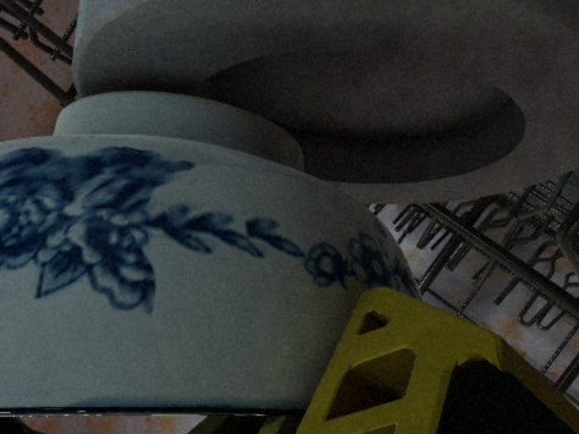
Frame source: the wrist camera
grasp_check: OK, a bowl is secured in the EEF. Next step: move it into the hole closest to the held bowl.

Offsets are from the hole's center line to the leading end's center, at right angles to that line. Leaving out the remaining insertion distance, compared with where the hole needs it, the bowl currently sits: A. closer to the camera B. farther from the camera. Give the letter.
B
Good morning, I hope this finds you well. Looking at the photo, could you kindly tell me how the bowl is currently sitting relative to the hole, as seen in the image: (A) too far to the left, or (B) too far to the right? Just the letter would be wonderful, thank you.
A
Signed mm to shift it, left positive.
-36 mm
